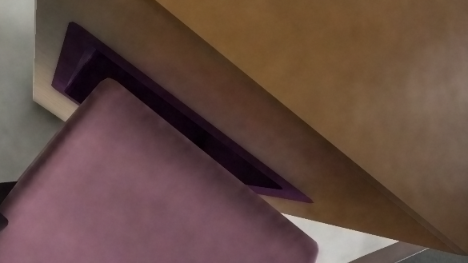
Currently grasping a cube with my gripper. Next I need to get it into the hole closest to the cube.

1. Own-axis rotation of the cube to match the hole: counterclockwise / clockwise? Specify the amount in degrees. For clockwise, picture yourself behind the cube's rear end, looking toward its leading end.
clockwise, 0.3°
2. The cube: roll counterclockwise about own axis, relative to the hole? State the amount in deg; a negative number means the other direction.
+0.3
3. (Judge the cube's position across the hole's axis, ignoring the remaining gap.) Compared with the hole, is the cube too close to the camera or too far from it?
Too close
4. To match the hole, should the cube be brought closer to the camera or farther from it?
Farther
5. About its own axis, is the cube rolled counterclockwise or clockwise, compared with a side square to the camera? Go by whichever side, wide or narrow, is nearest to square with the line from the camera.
clockwise
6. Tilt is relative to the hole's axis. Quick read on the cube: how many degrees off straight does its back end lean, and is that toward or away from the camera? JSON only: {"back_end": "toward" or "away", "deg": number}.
{"back_end": "toward", "deg": 7.5}
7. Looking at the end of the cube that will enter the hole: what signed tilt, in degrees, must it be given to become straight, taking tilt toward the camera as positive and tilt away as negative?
7.5°
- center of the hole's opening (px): (151, 130)
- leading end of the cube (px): (163, 172)
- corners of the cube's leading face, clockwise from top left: (110, 71), (324, 244), (189, 222), (61, 127)
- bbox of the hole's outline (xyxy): [63, 43, 286, 190]
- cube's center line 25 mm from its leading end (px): (114, 255)
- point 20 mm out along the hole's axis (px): (118, 184)
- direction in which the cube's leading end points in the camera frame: [0.50, -0.73, 0.47]
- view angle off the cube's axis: 73.7°
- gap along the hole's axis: 11.1 mm
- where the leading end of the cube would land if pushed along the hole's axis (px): (181, 140)
